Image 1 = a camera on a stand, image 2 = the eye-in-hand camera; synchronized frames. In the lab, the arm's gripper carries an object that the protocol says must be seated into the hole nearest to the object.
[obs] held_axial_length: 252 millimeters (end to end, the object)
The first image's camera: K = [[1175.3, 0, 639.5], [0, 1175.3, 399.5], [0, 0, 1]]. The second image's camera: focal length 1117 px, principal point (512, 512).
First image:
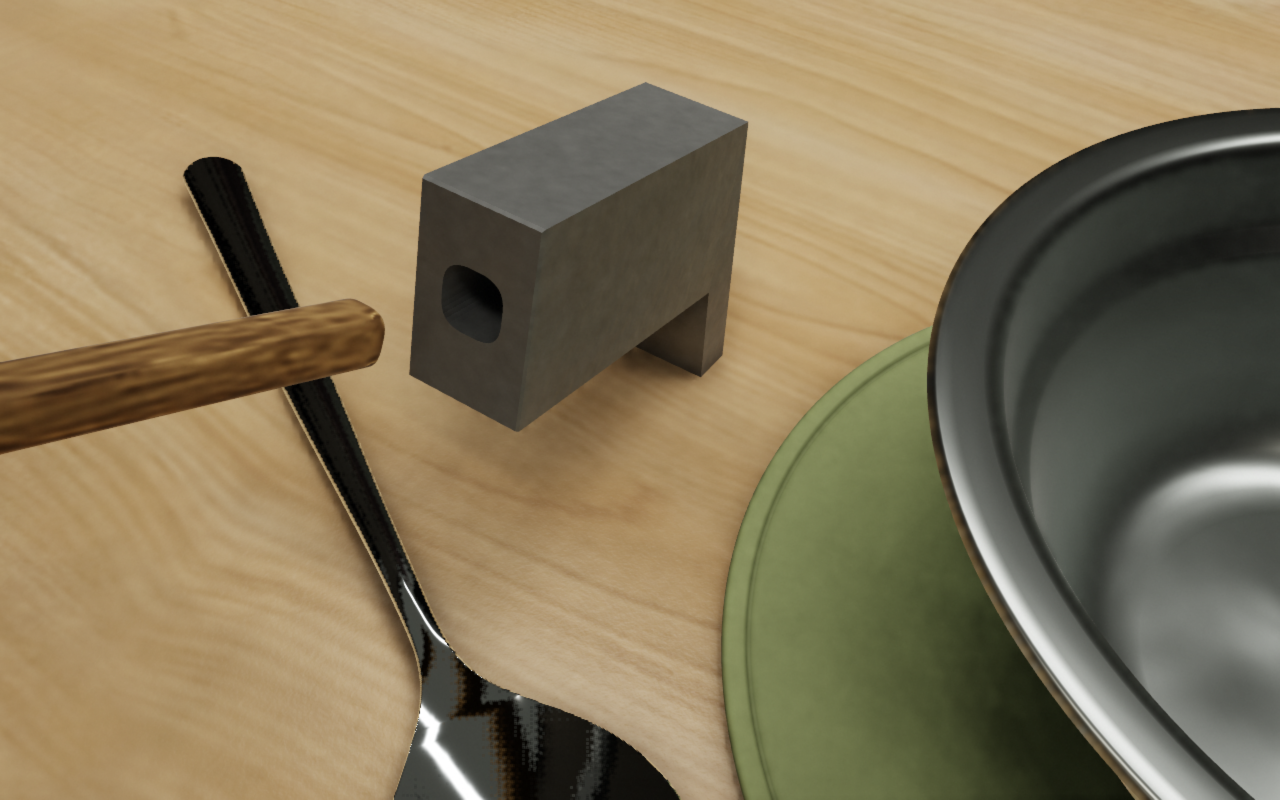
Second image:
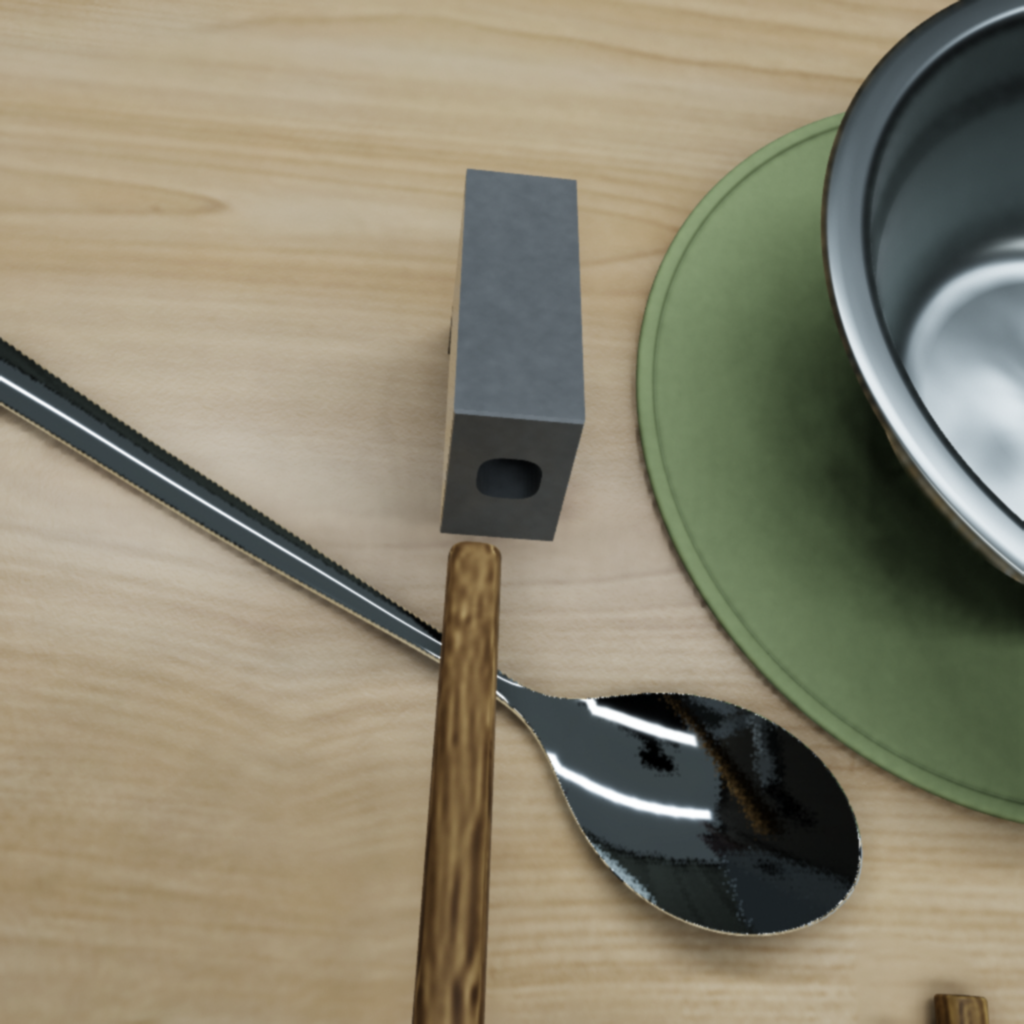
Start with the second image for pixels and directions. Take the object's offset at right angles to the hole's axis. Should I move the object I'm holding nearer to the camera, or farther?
I should move it farther.
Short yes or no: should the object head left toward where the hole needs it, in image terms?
No
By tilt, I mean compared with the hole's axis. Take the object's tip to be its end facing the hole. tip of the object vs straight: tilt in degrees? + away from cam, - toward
+13.8°
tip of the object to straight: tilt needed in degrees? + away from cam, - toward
-13.8°
